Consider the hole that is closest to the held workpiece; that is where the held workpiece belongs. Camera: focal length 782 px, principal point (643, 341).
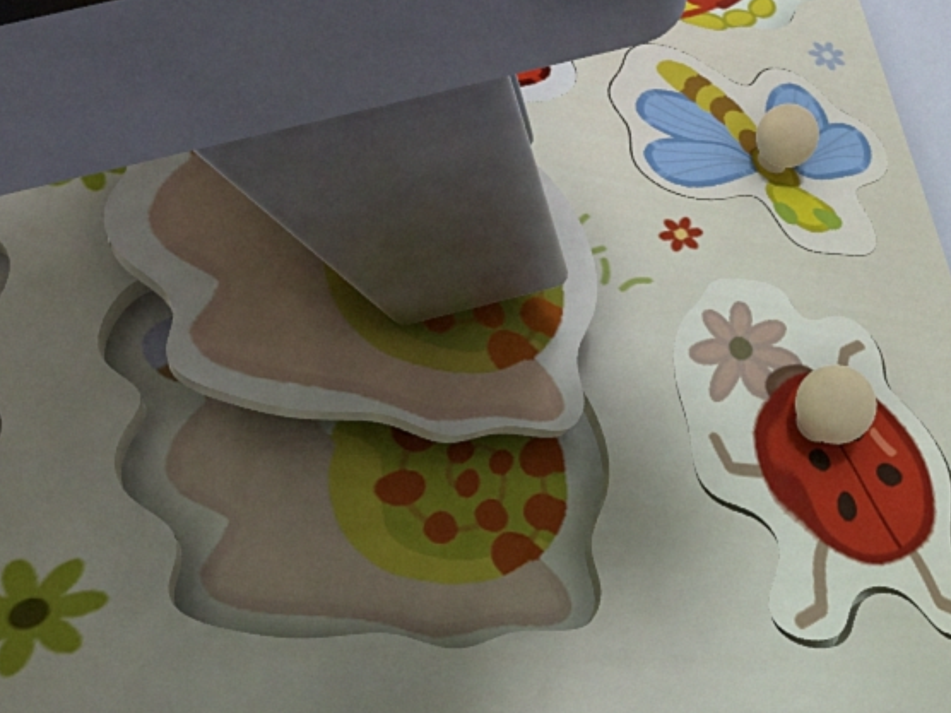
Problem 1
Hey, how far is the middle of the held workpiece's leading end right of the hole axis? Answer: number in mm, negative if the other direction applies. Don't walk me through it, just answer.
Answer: -1
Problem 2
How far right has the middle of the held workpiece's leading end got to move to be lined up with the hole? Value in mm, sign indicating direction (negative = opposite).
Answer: +1
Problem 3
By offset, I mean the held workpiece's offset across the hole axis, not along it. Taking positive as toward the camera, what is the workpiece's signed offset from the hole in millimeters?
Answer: -23 mm
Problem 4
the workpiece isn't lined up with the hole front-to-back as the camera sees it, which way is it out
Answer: back, away from the camera
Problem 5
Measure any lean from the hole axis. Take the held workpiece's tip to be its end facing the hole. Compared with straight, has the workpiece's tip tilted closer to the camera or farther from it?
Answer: Farther from the camera.
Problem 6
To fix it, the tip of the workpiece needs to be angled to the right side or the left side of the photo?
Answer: It needs to be angled to the right side.
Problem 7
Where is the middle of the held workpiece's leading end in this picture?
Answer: (352, 244)
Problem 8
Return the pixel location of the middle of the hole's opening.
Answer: (358, 440)
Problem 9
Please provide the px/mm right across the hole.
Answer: 8.0
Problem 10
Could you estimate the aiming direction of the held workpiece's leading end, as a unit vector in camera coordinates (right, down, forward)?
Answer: [-0.42, 0.37, 0.83]
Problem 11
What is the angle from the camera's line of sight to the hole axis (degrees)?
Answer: 25
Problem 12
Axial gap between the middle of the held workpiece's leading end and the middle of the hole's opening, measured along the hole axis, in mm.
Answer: 13 mm
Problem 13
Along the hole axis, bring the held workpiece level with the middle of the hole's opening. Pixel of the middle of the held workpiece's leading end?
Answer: (351, 297)
